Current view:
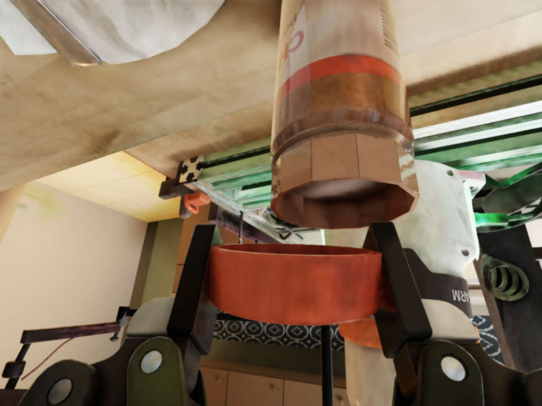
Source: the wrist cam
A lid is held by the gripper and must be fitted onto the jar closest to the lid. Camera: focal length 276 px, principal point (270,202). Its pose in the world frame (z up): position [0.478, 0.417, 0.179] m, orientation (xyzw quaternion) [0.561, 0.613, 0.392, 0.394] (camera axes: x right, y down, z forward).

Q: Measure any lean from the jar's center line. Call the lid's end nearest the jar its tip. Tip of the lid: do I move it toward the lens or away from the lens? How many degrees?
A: Away from the lens, 17°
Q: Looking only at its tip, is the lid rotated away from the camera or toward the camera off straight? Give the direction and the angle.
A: Toward the camera, 17°
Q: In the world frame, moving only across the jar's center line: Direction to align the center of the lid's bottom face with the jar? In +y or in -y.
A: +y
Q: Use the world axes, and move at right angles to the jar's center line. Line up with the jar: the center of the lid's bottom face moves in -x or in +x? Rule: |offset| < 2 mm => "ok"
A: -x
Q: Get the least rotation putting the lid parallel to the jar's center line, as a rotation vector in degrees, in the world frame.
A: [2, -17, 0]
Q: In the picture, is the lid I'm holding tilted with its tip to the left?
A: No
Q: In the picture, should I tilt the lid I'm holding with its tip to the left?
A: Yes
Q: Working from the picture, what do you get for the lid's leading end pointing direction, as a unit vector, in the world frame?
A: [-0.29, -0.04, -0.96]
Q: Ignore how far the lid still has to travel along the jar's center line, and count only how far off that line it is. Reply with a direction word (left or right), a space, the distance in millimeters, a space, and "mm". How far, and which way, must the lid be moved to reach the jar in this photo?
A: right 16.5 mm
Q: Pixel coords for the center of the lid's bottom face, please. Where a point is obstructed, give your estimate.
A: (294,247)
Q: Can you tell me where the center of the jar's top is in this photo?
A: (340,209)
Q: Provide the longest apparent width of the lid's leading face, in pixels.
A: 171 px
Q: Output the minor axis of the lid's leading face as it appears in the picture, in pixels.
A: 12 px
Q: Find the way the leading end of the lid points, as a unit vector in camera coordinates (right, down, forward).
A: [0.02, -1.00, 0.09]
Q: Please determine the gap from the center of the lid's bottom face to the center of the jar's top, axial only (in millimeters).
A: 13.9 mm
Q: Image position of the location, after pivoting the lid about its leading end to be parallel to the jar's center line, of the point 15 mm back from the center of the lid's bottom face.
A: (293,292)
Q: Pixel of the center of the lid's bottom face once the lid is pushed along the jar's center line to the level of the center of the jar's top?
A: (294,210)
